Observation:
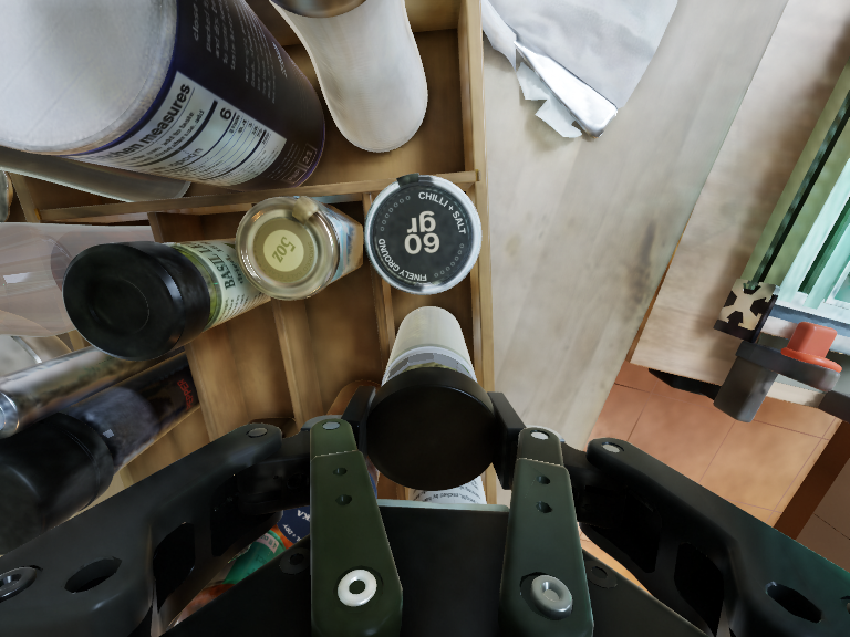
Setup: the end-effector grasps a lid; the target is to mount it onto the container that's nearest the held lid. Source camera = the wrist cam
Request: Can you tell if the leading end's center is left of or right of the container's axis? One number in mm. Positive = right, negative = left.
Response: 1
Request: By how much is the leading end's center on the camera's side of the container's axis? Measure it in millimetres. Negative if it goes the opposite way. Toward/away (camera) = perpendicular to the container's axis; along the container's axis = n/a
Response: 2
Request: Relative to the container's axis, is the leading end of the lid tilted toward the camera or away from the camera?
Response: toward
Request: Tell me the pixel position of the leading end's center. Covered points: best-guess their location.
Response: (431, 420)
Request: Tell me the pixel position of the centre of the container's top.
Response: (429, 404)
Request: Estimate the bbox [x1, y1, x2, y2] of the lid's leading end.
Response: [368, 366, 494, 466]
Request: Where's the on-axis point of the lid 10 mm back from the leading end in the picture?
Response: (431, 438)
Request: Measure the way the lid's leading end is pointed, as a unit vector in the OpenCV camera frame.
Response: [0.02, -0.39, 0.92]
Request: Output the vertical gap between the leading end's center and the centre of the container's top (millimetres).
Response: 16 mm
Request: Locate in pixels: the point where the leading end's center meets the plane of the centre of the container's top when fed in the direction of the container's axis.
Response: (431, 400)
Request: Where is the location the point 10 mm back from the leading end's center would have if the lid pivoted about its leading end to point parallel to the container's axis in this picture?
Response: (431, 434)
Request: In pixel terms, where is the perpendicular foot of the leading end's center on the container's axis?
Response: (429, 425)
